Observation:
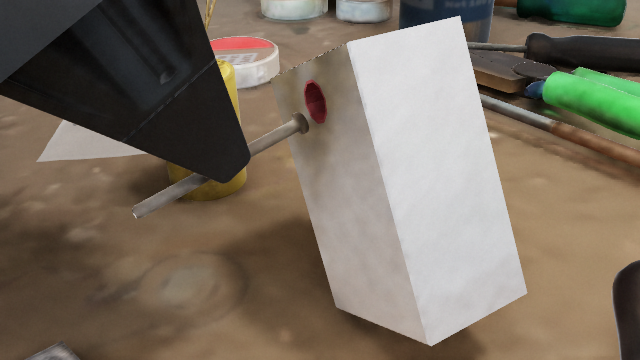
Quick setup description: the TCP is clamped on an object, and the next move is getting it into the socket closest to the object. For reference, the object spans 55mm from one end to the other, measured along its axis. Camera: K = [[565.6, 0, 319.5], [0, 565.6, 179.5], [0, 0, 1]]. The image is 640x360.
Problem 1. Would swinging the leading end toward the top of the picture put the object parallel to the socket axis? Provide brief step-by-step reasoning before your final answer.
Leading end at (304, 120)
50 mm back along its center line: (152, 204)
If it were straight, that would be at (137, 170)
The difference has a component of 37.1 px toward the bottom of the picture
At about 3.85 px/mm, that's 37.1 / 3.85 = 9.6 mm
Its rear end leans asin(9.6 / 50) = 11° that way, so its leading end points toward the top of the picture
Final answer: no
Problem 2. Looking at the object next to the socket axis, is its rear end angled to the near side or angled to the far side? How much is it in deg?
0°
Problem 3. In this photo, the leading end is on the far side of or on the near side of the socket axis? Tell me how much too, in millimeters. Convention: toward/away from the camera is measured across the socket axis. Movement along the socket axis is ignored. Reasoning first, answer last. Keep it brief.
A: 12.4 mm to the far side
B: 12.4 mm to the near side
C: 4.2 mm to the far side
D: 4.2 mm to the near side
Leading end at (304, 120), socket at (315, 101)
Gap along the axis ≈ 3.0 mm
Pushed straight in, it lands at (313, 118)
Its miss has a component of 6.4 px to the far side
Scale that way ≈ 1.53 px/mm
Offset = 6.4 / 1.53 = 4.2 mm
Final answer: C
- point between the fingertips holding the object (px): (226, 167)
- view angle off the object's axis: 65°
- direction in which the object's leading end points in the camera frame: [0.79, -0.48, 0.39]
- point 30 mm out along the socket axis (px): (219, 128)
